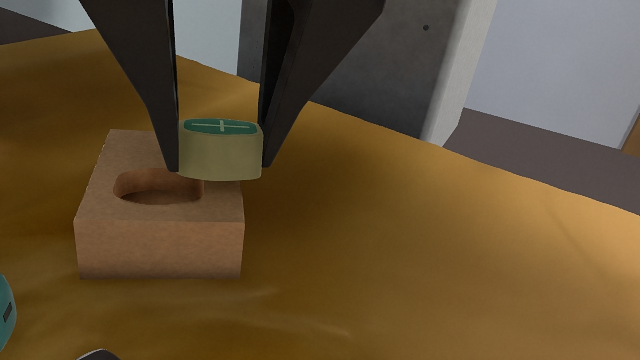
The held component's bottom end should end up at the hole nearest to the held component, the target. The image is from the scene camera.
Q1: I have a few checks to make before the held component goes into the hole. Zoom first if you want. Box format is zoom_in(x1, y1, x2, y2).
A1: zoom_in(30, 0, 390, 360)
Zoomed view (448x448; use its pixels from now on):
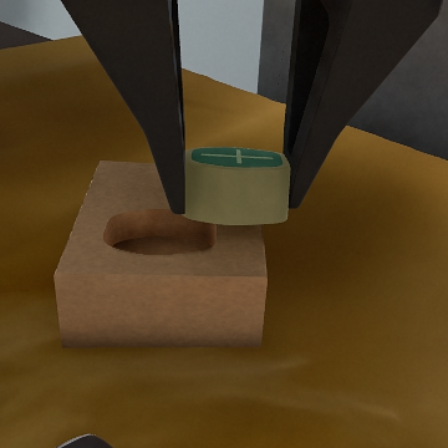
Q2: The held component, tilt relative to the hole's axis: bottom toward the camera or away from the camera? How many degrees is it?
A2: Toward, 10 degrees
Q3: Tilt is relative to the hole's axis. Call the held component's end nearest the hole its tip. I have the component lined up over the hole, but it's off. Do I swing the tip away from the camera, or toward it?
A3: Away from the camera.
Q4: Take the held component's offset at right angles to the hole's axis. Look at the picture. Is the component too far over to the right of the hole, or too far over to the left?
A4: right
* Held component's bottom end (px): (235, 210)
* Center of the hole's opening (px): (161, 230)
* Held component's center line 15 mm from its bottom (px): (237, 160)
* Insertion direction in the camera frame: [-0.15, 0.85, 0.50]
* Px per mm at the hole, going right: 3.6
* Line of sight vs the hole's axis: 58 degrees
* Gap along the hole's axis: 0.0075 m
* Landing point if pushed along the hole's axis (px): (233, 231)
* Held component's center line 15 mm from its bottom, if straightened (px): (238, 164)
